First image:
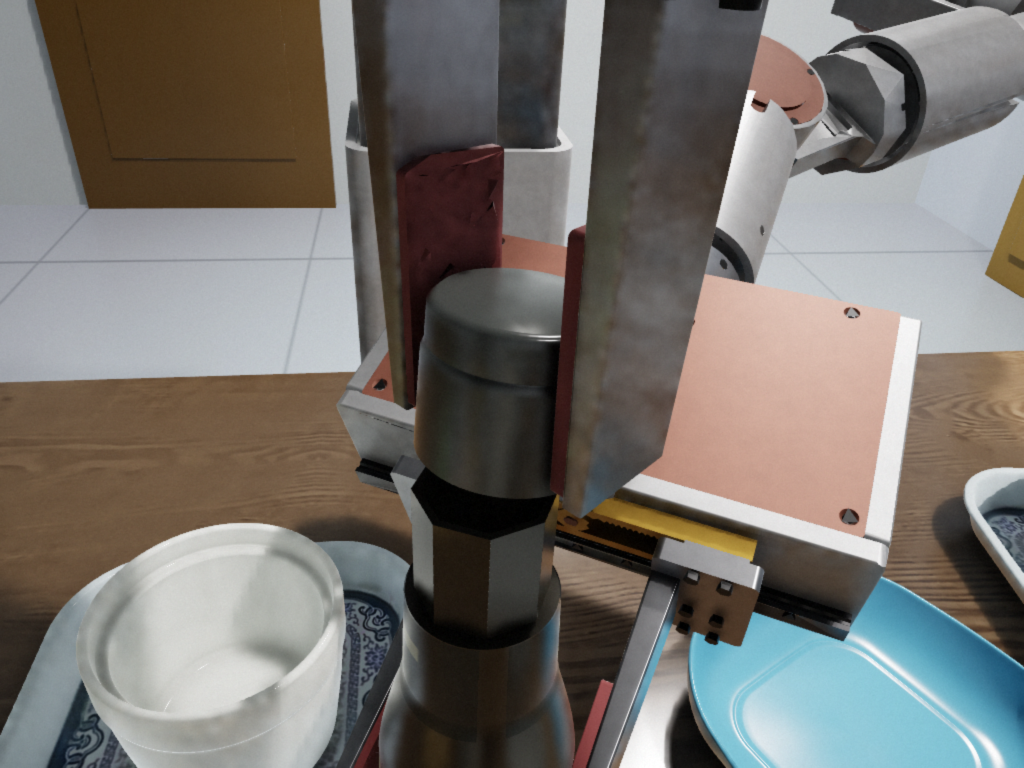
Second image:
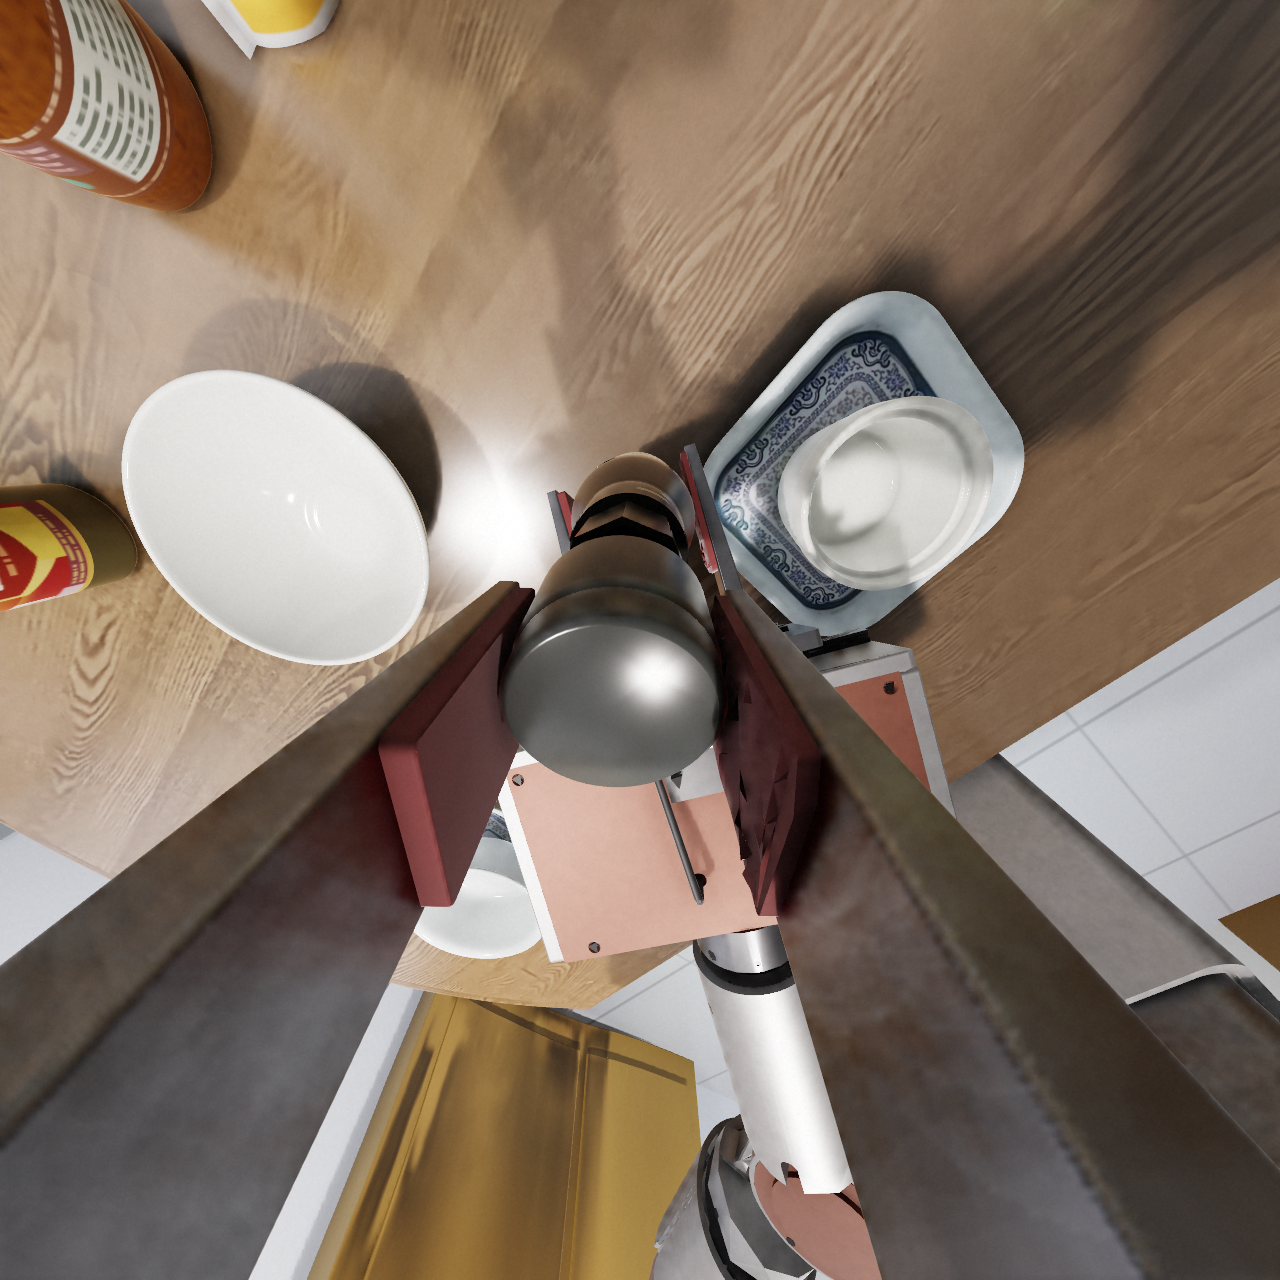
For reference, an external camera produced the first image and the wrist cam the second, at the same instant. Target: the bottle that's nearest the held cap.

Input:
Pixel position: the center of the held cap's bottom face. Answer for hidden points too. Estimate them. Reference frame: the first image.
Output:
(504, 444)
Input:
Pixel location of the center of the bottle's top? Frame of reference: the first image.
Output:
(485, 487)
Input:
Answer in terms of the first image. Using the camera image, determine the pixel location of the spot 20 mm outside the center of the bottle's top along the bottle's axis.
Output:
(488, 390)
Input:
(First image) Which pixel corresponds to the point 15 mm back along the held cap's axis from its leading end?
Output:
(515, 366)
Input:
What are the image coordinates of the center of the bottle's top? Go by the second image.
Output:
(624, 584)
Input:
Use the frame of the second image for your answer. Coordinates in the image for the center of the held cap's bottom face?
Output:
(621, 618)
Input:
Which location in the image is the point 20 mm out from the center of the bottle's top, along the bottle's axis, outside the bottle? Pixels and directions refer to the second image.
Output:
(618, 623)
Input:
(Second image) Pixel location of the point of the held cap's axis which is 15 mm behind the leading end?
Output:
(617, 664)
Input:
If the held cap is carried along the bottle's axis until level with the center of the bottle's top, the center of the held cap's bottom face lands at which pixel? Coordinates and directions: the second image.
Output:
(623, 605)
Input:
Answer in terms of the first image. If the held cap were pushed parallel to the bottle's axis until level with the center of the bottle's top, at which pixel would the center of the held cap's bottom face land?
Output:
(503, 476)
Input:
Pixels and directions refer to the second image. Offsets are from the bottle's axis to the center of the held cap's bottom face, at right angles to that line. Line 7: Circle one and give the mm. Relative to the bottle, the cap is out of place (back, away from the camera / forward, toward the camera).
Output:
Back, away from the camera, 4.3 mm
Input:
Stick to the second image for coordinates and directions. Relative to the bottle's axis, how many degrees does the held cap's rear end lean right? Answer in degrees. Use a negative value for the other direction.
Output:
1
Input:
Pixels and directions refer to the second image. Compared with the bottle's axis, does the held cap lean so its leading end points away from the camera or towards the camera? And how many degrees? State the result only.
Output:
Towards, 7°
